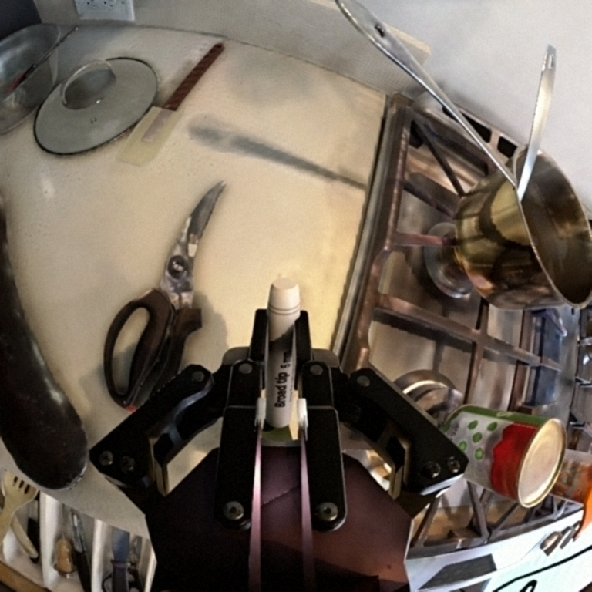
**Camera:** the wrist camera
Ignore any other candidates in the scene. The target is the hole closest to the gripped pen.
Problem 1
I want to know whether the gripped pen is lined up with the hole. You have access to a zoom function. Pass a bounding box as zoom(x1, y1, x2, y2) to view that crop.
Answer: zoom(220, 340, 340, 460)
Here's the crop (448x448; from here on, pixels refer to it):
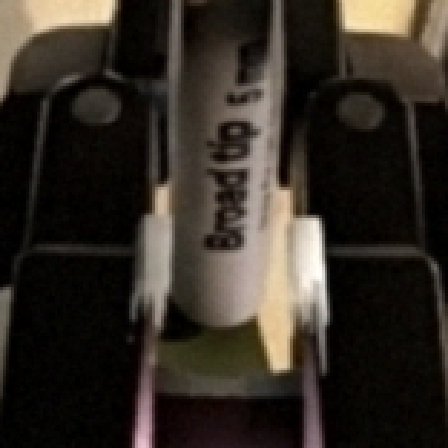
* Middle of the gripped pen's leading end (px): (218, 287)
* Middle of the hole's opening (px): (156, 308)
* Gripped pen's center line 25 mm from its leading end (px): (222, 205)
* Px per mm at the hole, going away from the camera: 3.0
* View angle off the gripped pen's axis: 35°
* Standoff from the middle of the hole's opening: 7.0 mm
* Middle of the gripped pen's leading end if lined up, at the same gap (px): (167, 280)
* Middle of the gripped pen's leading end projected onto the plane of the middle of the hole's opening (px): (207, 315)
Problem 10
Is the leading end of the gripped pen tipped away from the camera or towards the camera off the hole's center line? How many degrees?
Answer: 24° away
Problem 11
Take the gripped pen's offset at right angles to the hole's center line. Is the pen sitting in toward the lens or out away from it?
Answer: out
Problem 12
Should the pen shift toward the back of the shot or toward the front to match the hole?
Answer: Toward the front
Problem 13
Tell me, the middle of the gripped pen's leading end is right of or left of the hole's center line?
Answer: Right
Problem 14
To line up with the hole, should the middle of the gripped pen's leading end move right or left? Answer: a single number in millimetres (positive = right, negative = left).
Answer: -9.3
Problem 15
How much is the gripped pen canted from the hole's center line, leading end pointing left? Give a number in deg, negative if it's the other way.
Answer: -12
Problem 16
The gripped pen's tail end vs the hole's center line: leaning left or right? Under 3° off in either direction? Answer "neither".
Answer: Left
